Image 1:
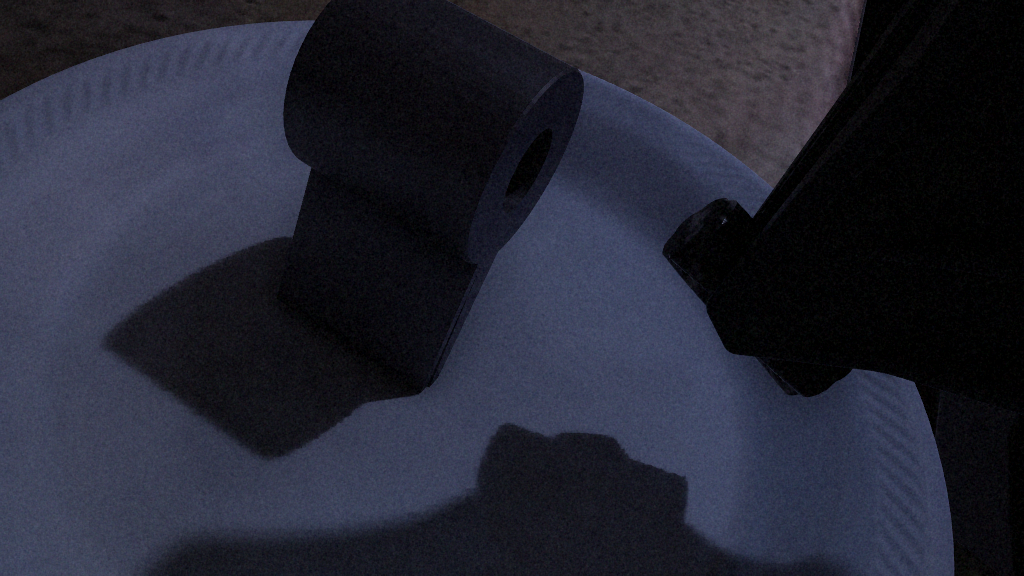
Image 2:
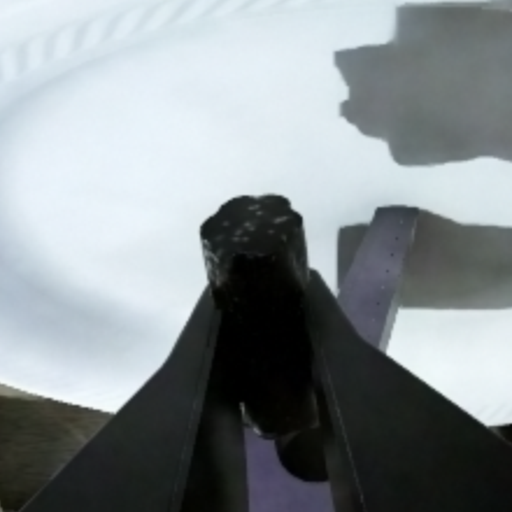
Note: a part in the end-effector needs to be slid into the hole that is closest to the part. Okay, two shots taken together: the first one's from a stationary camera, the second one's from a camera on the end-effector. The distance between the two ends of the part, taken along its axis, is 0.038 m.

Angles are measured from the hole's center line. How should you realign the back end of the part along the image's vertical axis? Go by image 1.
Tilt it up
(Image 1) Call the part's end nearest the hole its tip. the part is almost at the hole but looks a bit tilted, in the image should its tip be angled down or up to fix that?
its tip should be angled down.
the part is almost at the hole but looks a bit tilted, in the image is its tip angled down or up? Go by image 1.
its tip is angled up.
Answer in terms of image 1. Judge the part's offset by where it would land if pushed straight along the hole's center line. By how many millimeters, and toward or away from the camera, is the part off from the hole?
2.8 mm away from the camera.
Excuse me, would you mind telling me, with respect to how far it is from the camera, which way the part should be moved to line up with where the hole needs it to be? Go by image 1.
Nearer the camera
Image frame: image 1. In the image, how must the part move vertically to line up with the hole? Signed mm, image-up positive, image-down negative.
-6.3 mm
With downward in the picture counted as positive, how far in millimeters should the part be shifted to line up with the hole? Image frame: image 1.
+6.3 mm
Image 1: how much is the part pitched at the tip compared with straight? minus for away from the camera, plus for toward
+22°
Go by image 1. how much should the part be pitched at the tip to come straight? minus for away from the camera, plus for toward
-22°
